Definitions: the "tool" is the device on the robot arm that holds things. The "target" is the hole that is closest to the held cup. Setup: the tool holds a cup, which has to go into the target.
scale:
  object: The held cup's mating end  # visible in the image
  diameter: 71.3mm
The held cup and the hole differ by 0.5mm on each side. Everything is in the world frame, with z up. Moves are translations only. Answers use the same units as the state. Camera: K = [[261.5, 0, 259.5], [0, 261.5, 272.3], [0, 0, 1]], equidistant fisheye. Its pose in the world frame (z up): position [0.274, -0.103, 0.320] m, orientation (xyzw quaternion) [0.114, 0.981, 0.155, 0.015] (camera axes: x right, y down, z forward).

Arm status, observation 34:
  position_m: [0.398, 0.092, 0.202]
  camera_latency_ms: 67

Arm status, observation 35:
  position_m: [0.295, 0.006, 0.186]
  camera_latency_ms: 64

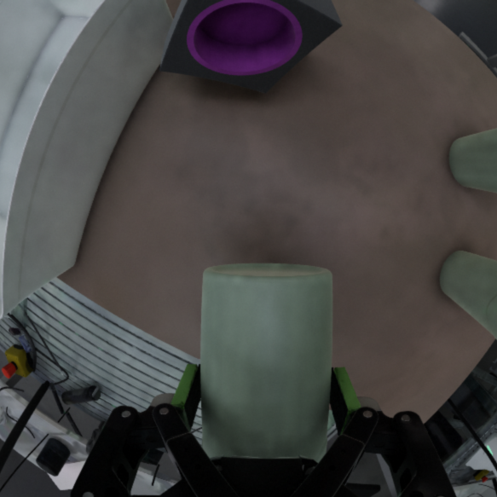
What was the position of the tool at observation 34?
[0.398, 0.092, 0.202]

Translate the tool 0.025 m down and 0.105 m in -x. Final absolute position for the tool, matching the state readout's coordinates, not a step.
[0.190, 0.006, 0.161]

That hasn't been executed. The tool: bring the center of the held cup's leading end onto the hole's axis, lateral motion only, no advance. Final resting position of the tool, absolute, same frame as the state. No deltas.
[0.300, 0.005, 0.186]
